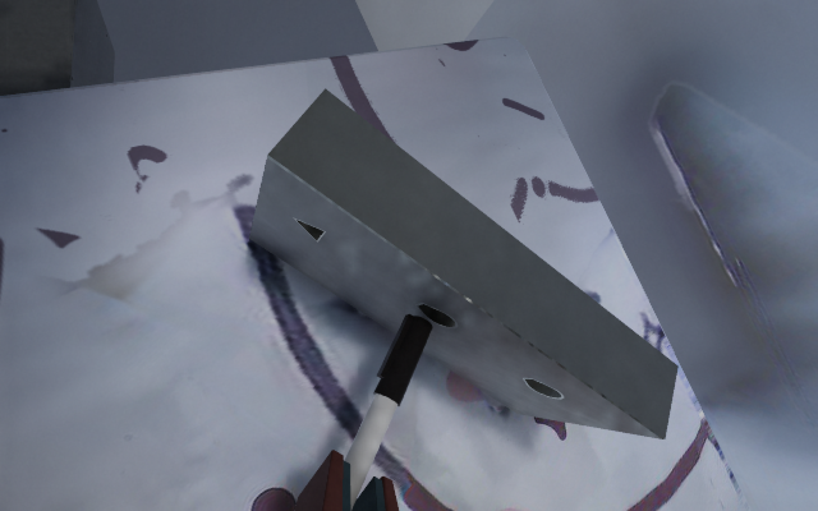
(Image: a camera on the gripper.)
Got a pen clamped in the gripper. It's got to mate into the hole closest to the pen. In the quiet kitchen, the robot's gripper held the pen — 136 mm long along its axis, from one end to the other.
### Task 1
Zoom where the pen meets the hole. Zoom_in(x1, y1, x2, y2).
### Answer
zoom_in(330, 260, 510, 440)
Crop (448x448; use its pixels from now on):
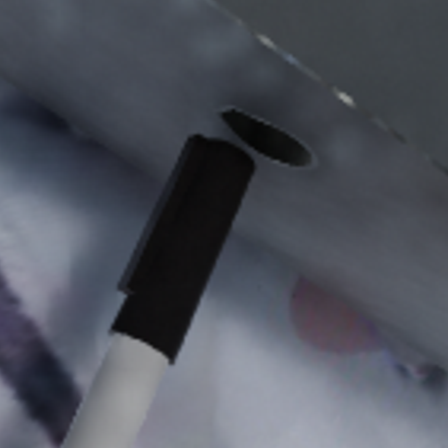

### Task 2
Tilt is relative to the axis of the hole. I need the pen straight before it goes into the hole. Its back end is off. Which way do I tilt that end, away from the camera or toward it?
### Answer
Away from the camera.

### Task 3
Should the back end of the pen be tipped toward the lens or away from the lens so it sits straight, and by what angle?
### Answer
Away from the lens, 4.0°

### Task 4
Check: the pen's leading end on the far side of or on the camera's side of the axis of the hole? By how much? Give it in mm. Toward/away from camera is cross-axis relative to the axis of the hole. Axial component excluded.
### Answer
far side, 2.2 mm

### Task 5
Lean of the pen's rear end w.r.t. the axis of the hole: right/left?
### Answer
right

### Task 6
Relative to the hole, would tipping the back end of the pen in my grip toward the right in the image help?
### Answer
No
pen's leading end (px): [225, 149]
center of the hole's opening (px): [265, 139]
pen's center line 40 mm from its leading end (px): [117, 384]
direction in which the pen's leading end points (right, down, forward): [0.41, -0.77, 0.49]
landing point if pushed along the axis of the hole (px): [235, 128]
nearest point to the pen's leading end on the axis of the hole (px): [255, 160]
